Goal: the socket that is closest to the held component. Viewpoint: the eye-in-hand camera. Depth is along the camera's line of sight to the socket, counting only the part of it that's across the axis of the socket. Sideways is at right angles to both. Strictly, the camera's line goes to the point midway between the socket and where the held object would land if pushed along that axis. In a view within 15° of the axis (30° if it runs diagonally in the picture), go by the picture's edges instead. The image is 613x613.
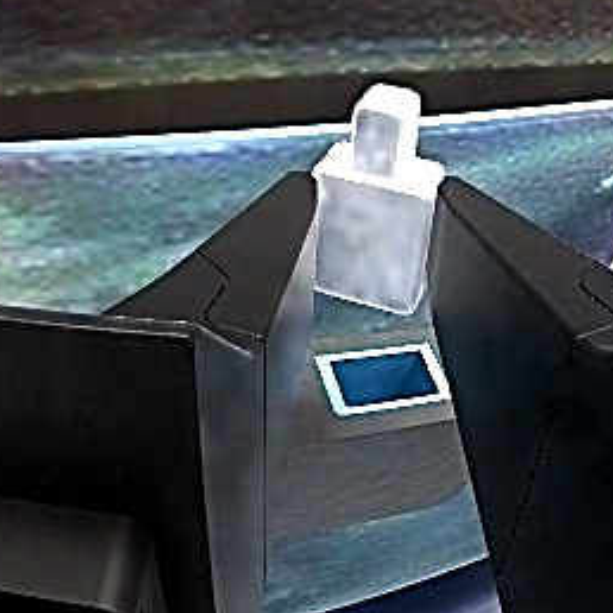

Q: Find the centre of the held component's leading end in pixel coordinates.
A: (367, 287)
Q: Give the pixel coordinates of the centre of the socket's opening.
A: (385, 377)
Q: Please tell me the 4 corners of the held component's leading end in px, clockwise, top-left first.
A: (327, 258), (428, 285), (412, 319), (304, 289)
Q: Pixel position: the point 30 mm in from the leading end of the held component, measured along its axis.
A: (384, 111)
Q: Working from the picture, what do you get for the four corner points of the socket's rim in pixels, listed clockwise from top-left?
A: (328, 360), (420, 349), (440, 393), (346, 408)
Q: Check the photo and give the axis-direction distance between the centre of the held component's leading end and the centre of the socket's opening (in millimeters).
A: 21 mm
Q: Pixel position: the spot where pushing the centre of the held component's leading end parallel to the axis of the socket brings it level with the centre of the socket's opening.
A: (332, 365)
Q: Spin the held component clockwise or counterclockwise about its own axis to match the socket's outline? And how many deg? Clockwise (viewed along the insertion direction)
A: Counterclockwise, 41 degrees
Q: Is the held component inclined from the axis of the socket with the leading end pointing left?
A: No
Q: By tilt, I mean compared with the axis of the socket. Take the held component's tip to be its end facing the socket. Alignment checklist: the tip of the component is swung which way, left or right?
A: right
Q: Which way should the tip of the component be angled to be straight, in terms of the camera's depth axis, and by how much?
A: Away from the camera, 4°
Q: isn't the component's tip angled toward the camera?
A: yes
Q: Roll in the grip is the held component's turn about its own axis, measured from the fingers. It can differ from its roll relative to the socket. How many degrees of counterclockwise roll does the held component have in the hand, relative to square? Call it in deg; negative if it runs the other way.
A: -23
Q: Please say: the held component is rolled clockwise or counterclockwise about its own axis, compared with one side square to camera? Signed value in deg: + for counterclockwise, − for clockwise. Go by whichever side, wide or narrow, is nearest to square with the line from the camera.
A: -16
